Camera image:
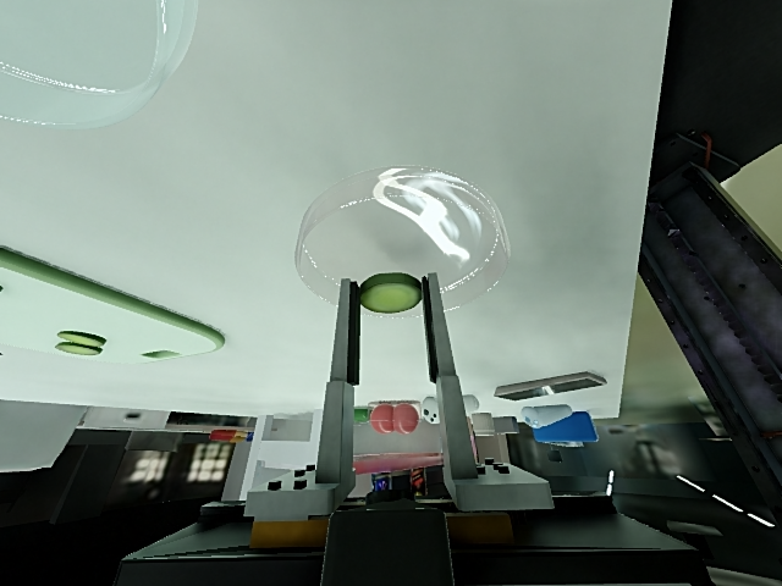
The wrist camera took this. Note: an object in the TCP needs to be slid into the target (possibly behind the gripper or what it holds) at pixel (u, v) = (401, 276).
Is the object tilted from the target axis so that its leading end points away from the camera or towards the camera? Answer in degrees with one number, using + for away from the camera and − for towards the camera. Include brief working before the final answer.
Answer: Leading end at [390, 290]
10 mm back along its center line: [391, 307]
If it were straight, that would be at [390, 308]
The difference has a component of 0.3 px towards the camera
At about 0.91 px/mm, that's 0.3 / 0.91 = 0.3 mm
Its rear end leans asin(0.3 / 10) = 2° that way, so its leading end points away from the camera
Answer: 2
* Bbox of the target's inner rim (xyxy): [299, 198, 506, 316]
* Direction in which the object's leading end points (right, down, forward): [-0.03, -0.85, 0.52]
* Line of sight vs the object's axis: 58°
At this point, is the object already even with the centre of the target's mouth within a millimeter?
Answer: No
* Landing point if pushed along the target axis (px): [390, 277]
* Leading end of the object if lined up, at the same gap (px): [401, 289]
